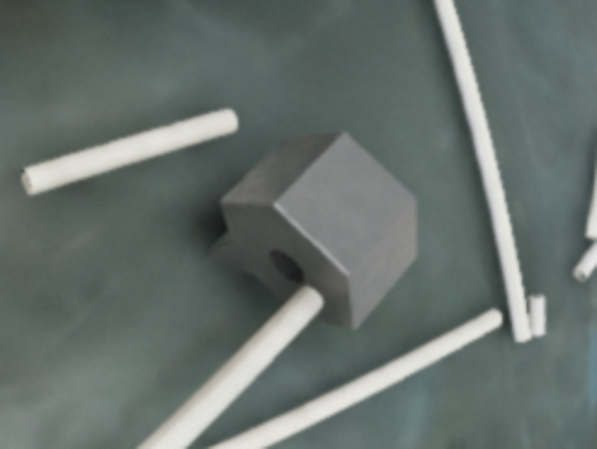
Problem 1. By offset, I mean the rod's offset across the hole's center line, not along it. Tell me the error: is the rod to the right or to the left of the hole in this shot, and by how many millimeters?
To the right, 7.2 millimeters

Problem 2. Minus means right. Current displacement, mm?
-7.2 mm

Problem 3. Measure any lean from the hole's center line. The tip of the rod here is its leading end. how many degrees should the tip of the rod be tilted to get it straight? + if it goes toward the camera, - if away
+11°

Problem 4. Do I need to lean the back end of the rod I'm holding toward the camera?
No.
